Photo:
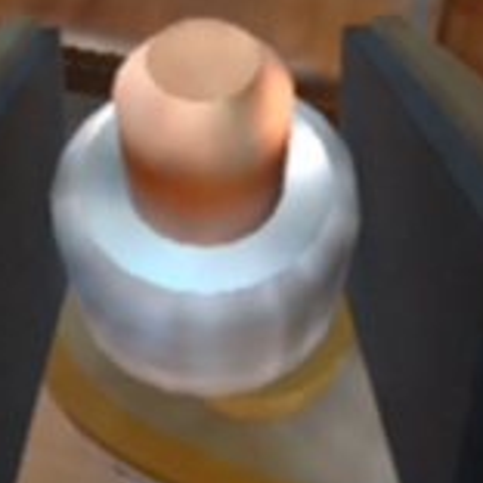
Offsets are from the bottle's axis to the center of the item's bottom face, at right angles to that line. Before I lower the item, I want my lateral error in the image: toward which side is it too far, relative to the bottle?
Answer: The left.
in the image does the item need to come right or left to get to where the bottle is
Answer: right
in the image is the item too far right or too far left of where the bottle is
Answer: too far left
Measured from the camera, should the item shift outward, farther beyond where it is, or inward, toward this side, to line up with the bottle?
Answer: Outward
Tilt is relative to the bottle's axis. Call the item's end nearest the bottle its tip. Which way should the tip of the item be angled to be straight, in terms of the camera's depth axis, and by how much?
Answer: Away from the camera, 7°
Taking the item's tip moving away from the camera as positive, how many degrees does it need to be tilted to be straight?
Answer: 7°
